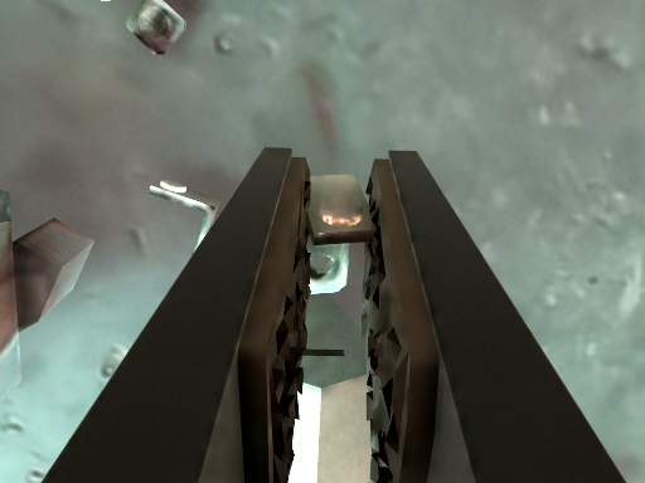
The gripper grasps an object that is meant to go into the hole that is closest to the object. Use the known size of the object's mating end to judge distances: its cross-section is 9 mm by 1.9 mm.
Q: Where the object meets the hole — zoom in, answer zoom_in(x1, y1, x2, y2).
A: zoom_in(190, 60, 530, 400)
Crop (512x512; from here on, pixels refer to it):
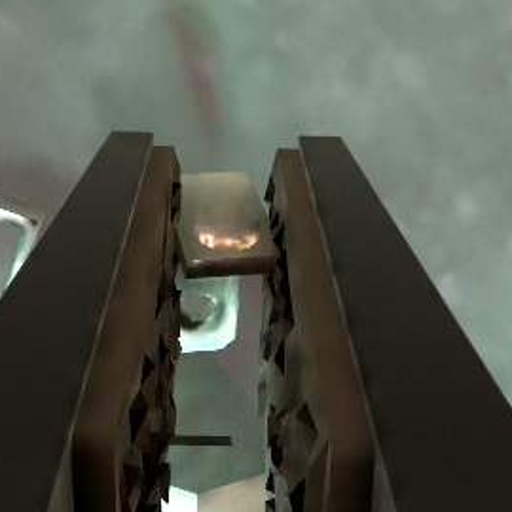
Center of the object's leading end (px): (194, 345)
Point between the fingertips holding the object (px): (221, 263)
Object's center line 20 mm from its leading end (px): (204, 195)
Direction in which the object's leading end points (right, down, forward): [-0.06, 0.80, 0.59]
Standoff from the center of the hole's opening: 13.9 mm
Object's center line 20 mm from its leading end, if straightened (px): (201, 172)
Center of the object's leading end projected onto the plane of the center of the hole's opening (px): (189, 453)

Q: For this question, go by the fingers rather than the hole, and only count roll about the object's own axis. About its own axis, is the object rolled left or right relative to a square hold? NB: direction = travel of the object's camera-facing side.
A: Right

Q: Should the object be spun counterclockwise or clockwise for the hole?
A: Clockwise

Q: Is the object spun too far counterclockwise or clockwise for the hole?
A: Counterclockwise

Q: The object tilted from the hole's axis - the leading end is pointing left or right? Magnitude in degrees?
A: Left, 1°

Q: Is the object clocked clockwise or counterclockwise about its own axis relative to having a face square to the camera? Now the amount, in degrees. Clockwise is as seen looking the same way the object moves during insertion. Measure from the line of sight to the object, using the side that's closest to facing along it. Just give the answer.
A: Counterclockwise, 13°

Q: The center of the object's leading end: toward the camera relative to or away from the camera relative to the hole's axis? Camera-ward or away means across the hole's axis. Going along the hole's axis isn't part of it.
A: Toward

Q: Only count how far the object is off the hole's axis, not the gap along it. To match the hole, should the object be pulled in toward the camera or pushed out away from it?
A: Pushed out

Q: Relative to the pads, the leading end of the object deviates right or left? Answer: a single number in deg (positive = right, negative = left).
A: -3

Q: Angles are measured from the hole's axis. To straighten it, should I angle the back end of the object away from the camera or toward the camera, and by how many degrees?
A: Away from the camera, 20 degrees

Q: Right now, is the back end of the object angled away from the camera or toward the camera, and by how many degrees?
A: Toward the camera, 20 degrees
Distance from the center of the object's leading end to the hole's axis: 3.4 mm
